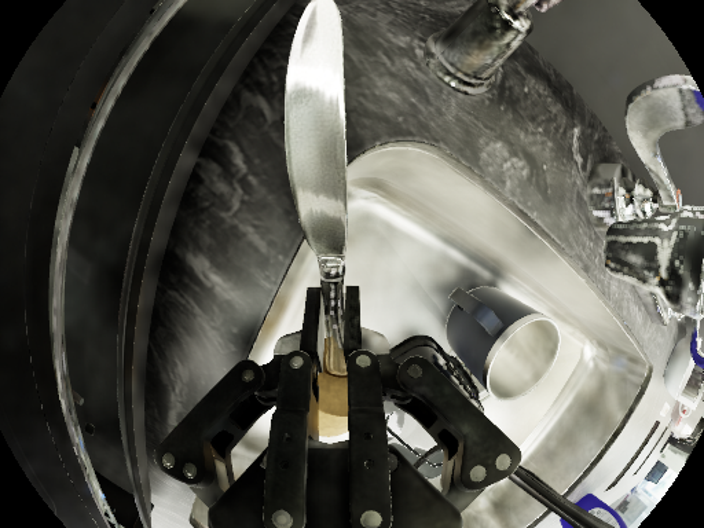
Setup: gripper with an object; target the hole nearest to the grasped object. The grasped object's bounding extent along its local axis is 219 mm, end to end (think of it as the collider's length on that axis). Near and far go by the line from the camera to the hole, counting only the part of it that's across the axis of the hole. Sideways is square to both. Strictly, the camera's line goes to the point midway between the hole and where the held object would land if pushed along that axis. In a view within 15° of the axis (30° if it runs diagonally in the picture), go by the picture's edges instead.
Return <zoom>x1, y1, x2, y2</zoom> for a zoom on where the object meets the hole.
<zoom>270, 290, 410, 430</zoom>
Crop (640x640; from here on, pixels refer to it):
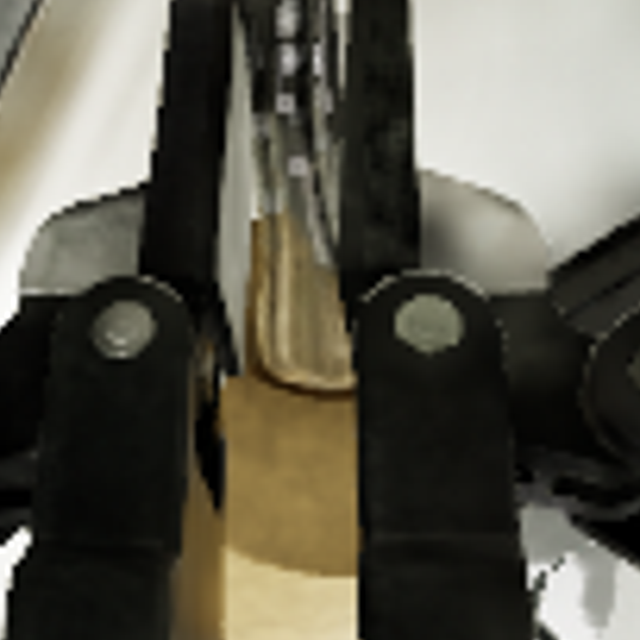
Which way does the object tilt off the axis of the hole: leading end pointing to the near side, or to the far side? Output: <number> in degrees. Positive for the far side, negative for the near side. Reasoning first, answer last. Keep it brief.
Leading end at (333, 385)
50 mm back along its center line: (314, 239)
If it were straight, that would be at (430, 203)
The difference has a component of 68.4 px to the near side
At about 5.07 px/mm, that's 68.4 / 5.07 = 13.5 mm
Its back end leans asin(13.5 / 50) = 16° that way, so its leading end points to the far side
=> 16
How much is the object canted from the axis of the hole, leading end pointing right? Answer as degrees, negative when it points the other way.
14
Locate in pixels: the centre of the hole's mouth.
(312, 381)
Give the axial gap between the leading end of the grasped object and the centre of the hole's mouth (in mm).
1.7 mm
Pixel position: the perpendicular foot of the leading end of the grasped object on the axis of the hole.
(315, 376)
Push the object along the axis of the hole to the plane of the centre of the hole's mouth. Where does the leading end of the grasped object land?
(330, 390)
